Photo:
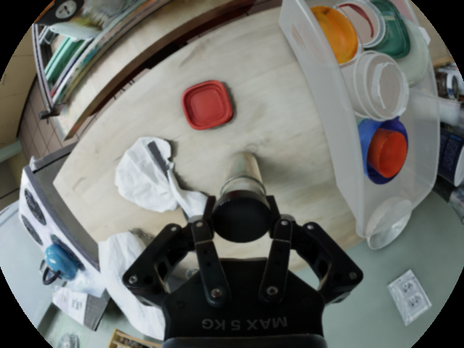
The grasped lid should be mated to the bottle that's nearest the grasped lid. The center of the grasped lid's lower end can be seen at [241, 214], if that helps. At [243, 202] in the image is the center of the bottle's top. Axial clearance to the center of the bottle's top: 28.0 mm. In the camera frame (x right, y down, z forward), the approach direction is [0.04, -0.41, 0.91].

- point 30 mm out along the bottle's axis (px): [243, 221]
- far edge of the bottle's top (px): [243, 219]
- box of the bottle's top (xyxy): [220, 182, 264, 219]
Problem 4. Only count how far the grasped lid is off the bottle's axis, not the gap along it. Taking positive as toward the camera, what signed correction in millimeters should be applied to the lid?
-6.0 mm
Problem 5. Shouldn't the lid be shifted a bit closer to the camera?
No
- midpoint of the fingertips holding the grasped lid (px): [241, 202]
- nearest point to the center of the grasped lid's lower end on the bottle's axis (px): [243, 219]
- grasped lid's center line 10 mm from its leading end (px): [241, 221]
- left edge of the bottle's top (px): [220, 202]
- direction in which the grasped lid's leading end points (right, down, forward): [0.03, -0.42, 0.91]
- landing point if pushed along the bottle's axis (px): [241, 197]
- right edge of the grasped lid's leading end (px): [270, 213]
